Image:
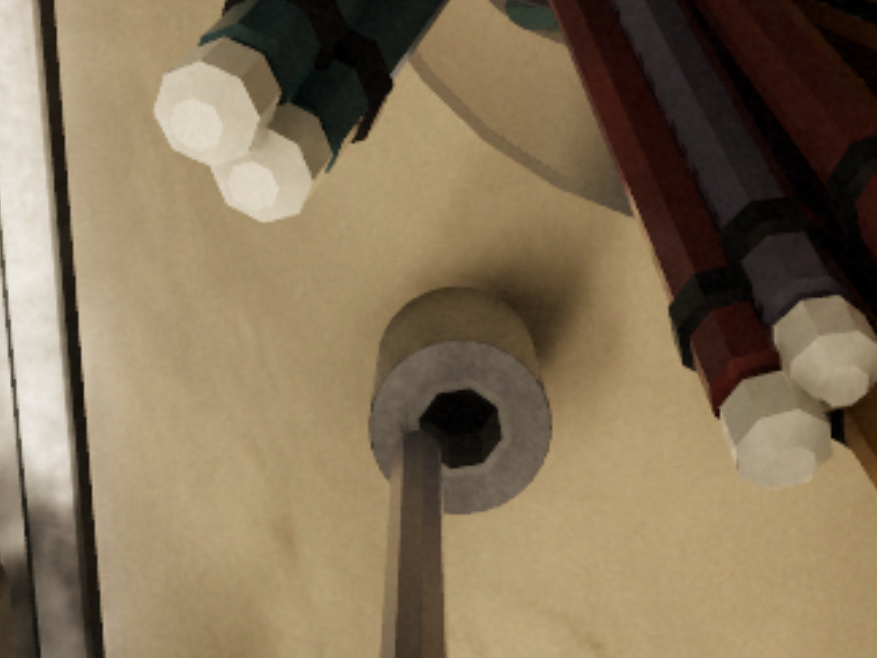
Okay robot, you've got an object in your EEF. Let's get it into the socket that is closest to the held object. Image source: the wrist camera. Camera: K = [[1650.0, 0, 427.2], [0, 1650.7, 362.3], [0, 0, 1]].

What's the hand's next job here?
Shift the object 6.4 mm to the right and 2.6 mm nearer to the camera. Then slide it straight in.
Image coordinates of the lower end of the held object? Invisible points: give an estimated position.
(417, 451)
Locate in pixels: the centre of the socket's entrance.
(460, 428)
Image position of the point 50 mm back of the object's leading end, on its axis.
(415, 571)
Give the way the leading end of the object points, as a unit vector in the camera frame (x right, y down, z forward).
[0.00, -0.23, 0.97]
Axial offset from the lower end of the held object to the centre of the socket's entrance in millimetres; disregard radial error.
2.4 mm
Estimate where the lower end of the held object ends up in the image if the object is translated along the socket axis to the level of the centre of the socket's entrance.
(417, 447)
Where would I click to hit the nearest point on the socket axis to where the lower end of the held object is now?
(460, 433)
